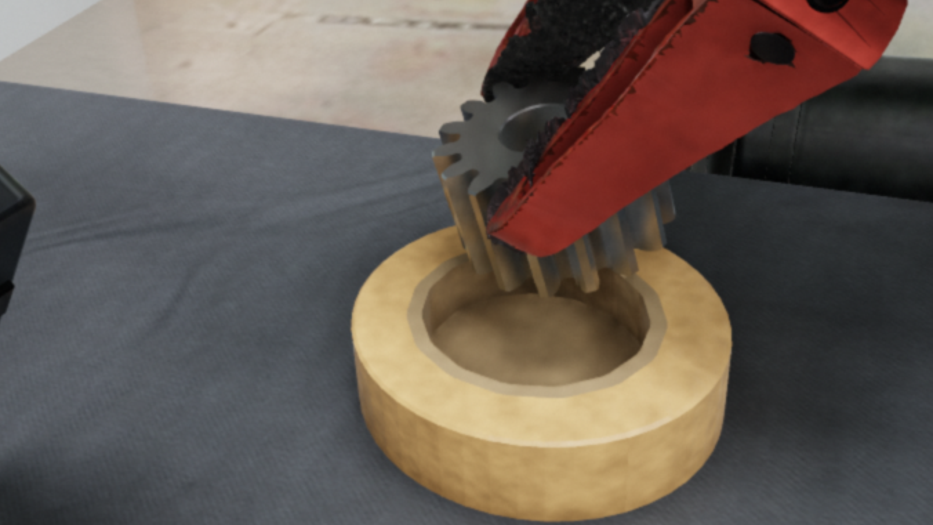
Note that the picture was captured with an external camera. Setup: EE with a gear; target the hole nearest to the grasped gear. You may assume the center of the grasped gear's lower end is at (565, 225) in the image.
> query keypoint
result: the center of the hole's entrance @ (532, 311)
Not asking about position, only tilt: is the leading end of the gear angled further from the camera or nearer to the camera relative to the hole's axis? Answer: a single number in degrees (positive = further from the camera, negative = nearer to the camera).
7
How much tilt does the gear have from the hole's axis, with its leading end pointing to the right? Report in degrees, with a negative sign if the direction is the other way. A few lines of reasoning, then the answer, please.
Leading end at (565, 225)
20 mm back along its center line: (544, 148)
If it were straight, that would be at (566, 140)
The difference has a component of 22.0 px to the left
At about 5.3 px/mm, that's 22.0 / 5.3 = 4.2 mm
Its top leans asin(4.2 / 20) = 12° that way, so its leading end points to the right
=> 12
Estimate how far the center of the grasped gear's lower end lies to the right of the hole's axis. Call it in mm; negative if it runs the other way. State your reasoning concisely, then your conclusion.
Leading end at (565, 225), hole at (532, 311)
Gap along the axis ≈ 10.1 mm
Pushed straight in, it lands at (565, 266)
Its miss has a component of 32.0 px to the right
Scale that way ≈ 5.08 px/mm
Offset = 32.0 / 5.08 = 6.3 mm
=> 6.3
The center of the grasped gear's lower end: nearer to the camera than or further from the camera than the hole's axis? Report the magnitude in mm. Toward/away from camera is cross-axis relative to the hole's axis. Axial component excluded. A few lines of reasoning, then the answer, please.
Leading end at (565, 225), hole at (532, 311)
Gap along the axis ≈ 10.1 mm
Pushed straight in, it lands at (565, 266)
Its miss has a component of 46.8 px further from the camera
Scale that way ≈ 2.93 px/mm
Offset = 46.8 / 2.93 = 16.0 mm
=> Further, 16.0 mm
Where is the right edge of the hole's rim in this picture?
(650, 316)
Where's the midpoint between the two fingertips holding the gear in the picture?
(513, 173)
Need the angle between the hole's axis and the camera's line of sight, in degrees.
52°
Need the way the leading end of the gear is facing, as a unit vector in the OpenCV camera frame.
[0.35, 0.78, 0.51]
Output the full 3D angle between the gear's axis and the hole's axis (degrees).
14°
